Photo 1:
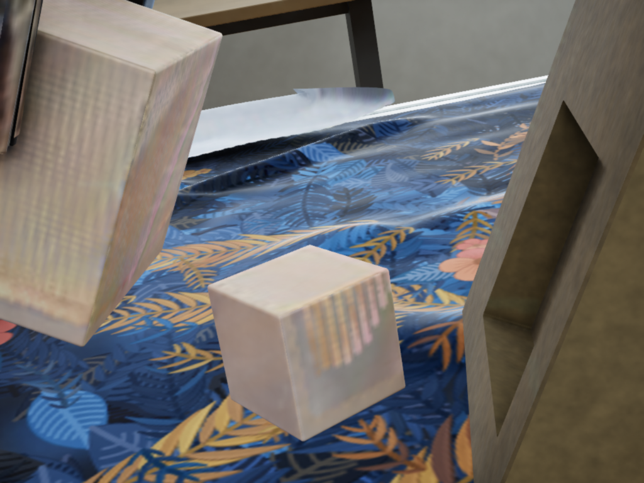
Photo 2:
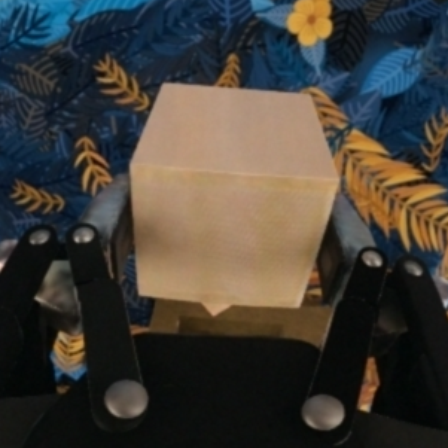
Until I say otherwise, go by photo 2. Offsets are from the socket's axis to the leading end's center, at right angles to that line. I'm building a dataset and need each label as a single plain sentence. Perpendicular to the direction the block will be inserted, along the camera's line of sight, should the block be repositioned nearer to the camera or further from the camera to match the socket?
It should be repositioned nearer to the camera.

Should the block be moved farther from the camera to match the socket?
No

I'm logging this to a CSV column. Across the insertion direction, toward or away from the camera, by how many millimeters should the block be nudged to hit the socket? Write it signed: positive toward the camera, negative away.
3.6

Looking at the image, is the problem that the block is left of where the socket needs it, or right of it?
It's left of it.

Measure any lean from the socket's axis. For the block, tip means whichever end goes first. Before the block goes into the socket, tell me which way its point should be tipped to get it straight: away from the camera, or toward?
Toward
